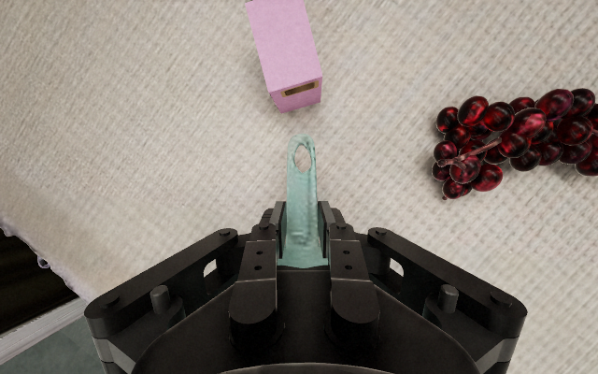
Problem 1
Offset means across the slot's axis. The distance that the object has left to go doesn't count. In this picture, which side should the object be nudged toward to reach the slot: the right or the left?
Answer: It should be nudged toward the right.
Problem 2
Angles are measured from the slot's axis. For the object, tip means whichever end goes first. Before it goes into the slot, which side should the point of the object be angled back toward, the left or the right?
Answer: It should be angled back toward the left.
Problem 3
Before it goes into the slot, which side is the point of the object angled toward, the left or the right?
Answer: It's angled toward the right.
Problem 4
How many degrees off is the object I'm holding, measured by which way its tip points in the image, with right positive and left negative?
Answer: 14°
